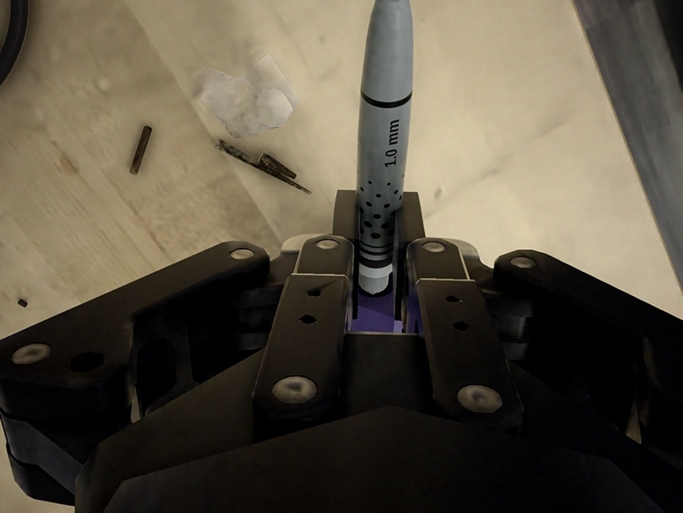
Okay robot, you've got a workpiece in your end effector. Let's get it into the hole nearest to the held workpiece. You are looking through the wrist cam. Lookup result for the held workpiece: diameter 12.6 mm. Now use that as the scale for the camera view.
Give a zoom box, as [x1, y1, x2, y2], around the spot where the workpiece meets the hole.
[270, 160, 490, 380]
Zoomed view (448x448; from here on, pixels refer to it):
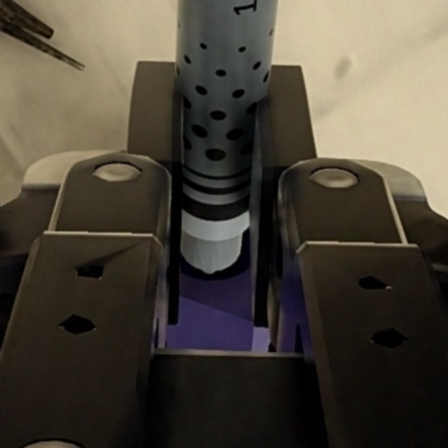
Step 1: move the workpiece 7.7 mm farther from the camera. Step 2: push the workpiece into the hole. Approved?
Not yet. Tilt the workpiece's tail end 11 degrees farther from the camera, pivoting on its leading end. Then make that move, and guide it straight in.
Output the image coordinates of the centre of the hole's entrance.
(209, 246)
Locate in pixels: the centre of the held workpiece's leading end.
(208, 269)
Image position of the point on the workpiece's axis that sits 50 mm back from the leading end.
(223, 51)
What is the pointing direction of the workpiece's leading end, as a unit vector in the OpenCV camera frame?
[0.00, 0.61, 0.79]
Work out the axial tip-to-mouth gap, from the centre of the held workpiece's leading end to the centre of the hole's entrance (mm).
2.3 mm
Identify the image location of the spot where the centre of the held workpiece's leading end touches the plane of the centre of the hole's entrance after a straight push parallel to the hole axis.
(208, 279)
